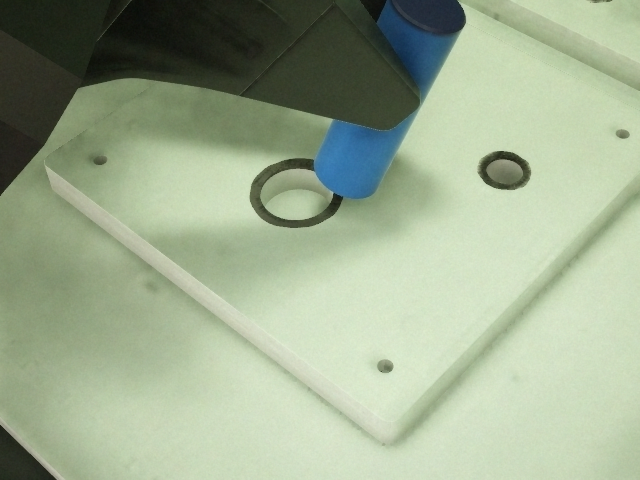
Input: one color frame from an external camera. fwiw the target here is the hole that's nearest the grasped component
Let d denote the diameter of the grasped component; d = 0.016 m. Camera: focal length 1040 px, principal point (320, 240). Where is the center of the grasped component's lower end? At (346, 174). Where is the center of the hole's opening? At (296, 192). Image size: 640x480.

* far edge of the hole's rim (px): (296, 166)
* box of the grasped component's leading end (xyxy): [313, 148, 378, 200]
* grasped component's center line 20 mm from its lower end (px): (376, 111)
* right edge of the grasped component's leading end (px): (378, 181)
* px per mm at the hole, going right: 4.3
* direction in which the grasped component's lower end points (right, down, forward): [-0.31, 0.63, 0.71]
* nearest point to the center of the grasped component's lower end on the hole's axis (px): (295, 175)
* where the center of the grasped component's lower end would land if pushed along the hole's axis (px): (346, 191)
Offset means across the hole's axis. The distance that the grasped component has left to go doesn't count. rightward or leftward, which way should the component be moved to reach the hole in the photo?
leftward
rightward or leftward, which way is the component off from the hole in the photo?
rightward
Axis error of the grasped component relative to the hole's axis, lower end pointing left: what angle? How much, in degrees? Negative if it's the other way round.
20
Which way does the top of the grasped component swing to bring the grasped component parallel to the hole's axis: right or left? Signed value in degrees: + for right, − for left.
-20
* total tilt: 20°
